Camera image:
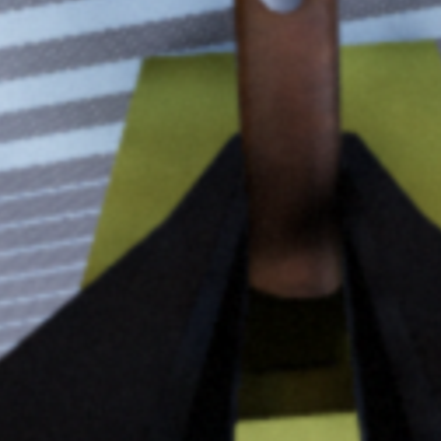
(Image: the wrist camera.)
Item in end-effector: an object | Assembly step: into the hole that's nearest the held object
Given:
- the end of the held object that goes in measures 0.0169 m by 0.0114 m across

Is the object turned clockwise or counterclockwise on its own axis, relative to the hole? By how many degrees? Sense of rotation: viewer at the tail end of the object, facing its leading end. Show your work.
Across its leading end, its midline runs from (257, 271) to (333, 277)
Matched to the hole, that would run from (256, 276) to (332, 271)
So it's rolled about 9° clockwise
Final answer: Clockwise, 9°
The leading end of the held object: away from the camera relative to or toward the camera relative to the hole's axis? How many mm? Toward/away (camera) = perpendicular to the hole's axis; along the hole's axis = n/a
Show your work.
Leading end at (295, 274), hole at (289, 318)
Gap along the axis ≈ 2.5 mm
Pushed straight in, it lands at (295, 282)
Its miss has a component of 34.7 px away from the camera
Scale that way ≈ 5.51 px/mm
Offset = 34.7 / 5.51 = 6.3 mm
Final answer: Away, 6.3 mm
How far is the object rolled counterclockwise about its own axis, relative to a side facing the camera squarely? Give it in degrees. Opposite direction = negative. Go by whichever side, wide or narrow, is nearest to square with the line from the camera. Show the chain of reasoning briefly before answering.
Across its leading end, its midline runs from (257, 271) to (333, 277)
Square to the camera, that would run from (256, 276) to (332, 272)
So it's rolled about 8° clockwise
Final answer: -8
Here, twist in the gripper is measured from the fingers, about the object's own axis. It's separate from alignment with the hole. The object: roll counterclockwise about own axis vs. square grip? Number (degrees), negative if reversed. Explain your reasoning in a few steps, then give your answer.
Across its leading end, its midline runs from (257, 271) to (333, 277)
Square in the fingers, that would run from (256, 275) to (333, 273)
So it's rolled about 7° clockwise
Final answer: -7
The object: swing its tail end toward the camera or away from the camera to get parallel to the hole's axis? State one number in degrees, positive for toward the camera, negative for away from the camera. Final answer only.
5
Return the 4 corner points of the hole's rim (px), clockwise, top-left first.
(228, 276), (347, 267), (359, 365), (223, 376)
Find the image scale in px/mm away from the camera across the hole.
5.8
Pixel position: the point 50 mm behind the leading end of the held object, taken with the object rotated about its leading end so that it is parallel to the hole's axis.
(281, 61)
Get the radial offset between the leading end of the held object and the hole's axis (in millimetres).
6.5 mm
